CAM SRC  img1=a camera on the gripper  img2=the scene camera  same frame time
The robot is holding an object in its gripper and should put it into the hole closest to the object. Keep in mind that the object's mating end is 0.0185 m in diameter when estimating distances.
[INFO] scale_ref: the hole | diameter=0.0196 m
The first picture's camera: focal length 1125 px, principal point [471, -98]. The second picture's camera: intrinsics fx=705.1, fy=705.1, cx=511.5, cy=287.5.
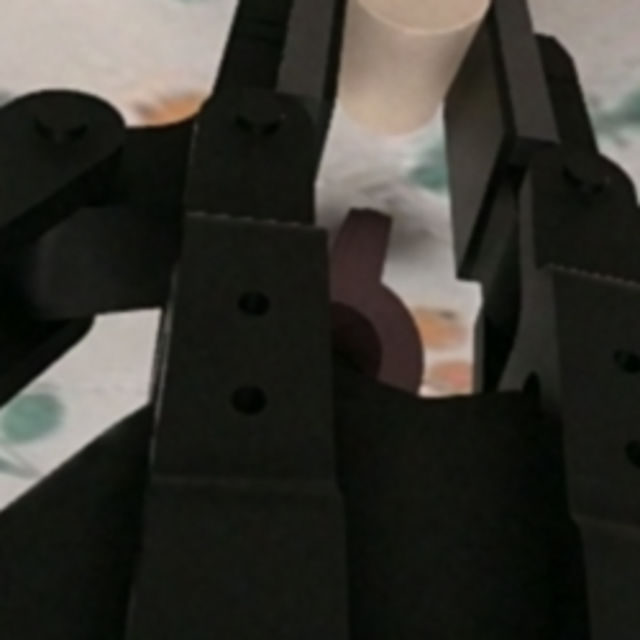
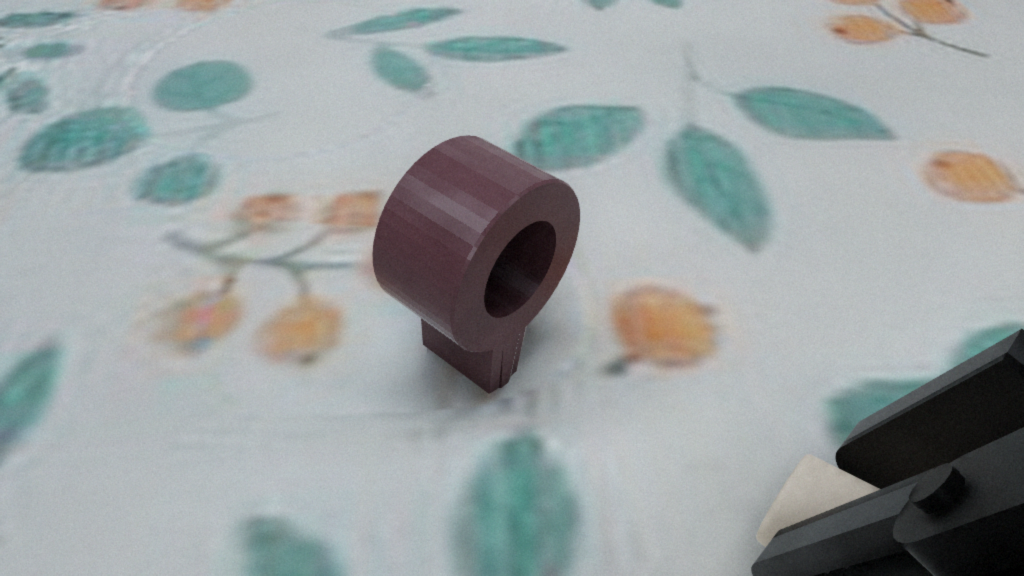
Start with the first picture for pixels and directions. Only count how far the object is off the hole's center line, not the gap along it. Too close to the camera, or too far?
Too far.

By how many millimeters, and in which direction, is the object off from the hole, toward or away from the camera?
14 mm away from the camera

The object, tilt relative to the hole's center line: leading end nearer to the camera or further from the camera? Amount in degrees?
Further, 3°

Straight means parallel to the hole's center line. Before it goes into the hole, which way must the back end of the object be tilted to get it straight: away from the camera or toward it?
The back end must be tilted 3° away from the camera.

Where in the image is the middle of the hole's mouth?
[326, 353]

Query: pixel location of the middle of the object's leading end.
[388, 92]

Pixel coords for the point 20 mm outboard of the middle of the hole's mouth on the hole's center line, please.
[342, 293]

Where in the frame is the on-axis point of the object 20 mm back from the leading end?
[411, 7]

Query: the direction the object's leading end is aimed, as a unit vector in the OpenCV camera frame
[-0.21, 0.71, 0.67]

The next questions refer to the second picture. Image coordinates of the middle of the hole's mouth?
[521, 270]

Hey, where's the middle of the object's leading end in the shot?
[781, 495]

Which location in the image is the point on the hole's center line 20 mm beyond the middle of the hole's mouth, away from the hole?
[612, 326]

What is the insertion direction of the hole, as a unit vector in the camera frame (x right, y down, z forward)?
[-0.75, -0.48, 0.45]

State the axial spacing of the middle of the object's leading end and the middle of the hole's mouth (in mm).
55 mm

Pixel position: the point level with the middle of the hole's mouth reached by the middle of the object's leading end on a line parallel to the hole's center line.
[519, 321]

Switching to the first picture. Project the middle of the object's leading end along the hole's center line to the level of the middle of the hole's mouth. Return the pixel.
[339, 282]

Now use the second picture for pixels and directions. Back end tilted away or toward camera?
toward

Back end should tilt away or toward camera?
away
